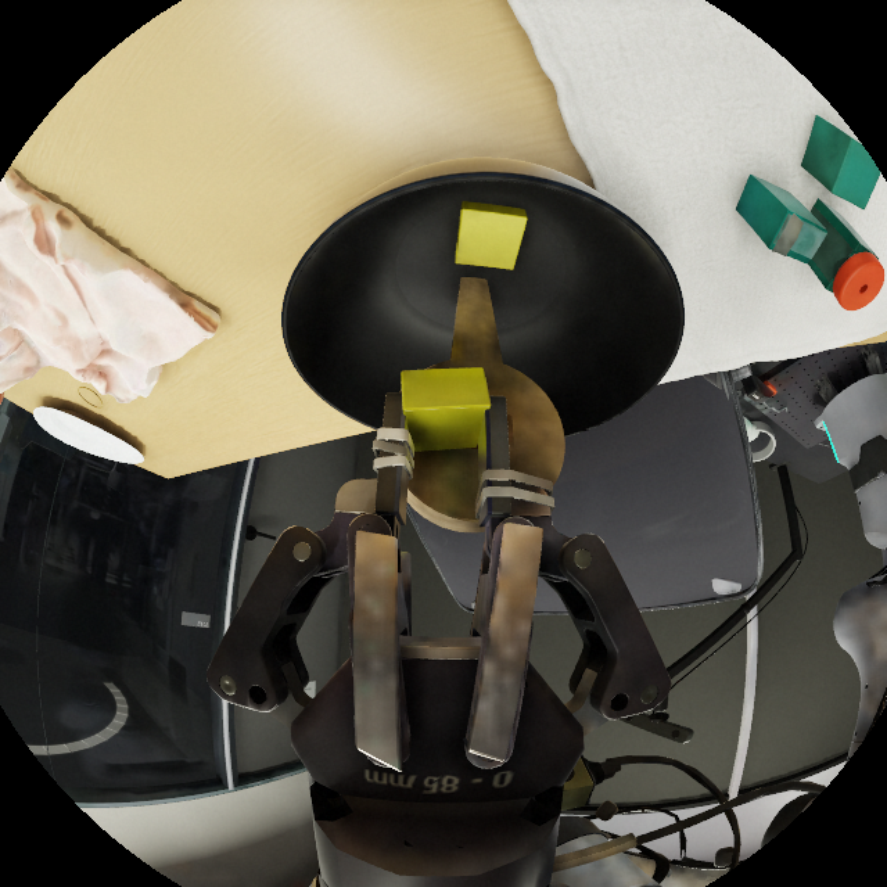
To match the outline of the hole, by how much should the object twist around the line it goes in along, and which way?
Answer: Clockwise, 7°.
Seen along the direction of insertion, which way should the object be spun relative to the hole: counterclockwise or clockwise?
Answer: It should be spun clockwise.
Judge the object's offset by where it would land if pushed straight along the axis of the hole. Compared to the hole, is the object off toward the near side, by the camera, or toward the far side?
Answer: Toward the near side, 6 mm.
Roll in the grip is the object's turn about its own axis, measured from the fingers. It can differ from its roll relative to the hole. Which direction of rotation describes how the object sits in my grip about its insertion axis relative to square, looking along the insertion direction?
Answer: Counterclockwise
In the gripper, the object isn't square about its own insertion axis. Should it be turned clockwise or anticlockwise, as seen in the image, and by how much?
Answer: clockwise, 7°
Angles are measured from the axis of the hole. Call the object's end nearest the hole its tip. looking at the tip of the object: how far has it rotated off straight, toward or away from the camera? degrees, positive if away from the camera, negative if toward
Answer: -2°
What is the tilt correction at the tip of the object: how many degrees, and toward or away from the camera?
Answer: 2° away from the camera
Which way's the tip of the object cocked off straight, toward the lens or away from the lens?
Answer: Toward
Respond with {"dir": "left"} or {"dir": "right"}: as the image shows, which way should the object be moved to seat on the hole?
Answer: {"dir": "right"}
